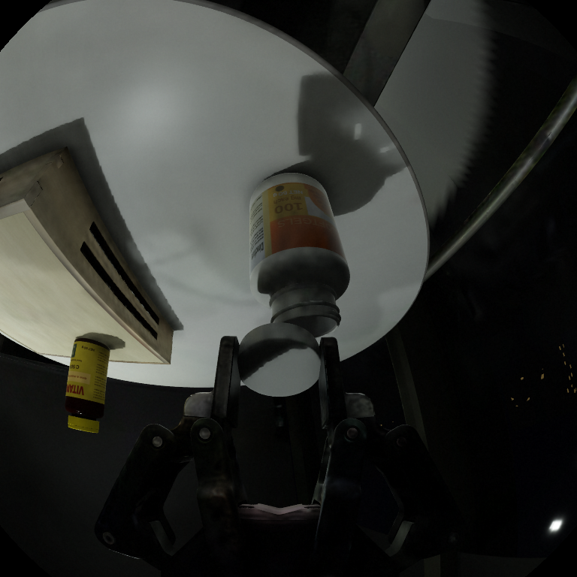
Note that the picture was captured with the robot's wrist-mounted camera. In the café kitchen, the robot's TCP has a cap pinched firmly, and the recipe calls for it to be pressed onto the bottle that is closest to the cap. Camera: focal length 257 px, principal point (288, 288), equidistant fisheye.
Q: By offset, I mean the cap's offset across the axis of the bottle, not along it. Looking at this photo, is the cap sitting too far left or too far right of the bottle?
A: It's sitting too far left.

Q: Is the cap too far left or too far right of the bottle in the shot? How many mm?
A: Left, 15.3 mm

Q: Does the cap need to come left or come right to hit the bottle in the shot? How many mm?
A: Right, 15.3 mm

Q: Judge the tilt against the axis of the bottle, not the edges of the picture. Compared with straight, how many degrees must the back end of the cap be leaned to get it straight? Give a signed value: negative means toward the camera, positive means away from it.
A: +31°
